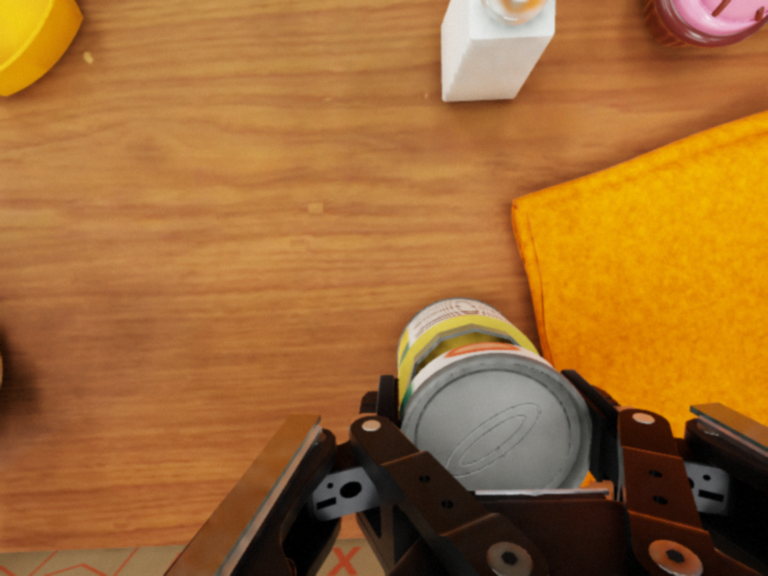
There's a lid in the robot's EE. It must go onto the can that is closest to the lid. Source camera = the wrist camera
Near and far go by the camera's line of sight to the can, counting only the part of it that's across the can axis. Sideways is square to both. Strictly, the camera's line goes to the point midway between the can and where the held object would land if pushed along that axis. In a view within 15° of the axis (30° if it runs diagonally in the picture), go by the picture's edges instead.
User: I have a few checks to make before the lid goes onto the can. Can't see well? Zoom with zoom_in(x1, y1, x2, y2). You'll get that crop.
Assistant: zoom_in(290, 230, 620, 560)
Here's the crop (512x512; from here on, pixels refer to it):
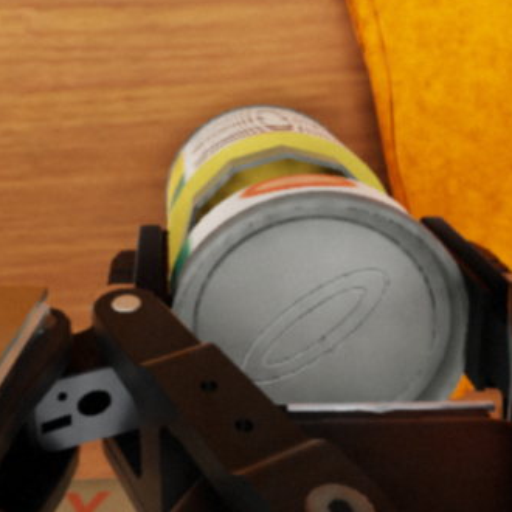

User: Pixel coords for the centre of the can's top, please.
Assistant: (287, 256)

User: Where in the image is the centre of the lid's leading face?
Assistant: (304, 303)

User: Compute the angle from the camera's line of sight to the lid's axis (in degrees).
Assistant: 33°

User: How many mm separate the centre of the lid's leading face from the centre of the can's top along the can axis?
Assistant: 21.2 mm

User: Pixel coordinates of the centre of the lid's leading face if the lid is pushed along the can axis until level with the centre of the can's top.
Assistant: (287, 265)

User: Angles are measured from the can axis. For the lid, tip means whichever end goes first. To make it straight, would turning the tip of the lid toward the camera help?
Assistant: No

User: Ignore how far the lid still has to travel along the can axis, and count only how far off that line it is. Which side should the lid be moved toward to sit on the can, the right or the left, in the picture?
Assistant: right

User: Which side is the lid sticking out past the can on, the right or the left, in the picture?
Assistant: left

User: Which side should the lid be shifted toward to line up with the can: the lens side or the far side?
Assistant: the lens side

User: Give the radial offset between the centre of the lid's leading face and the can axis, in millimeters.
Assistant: 2.3 mm
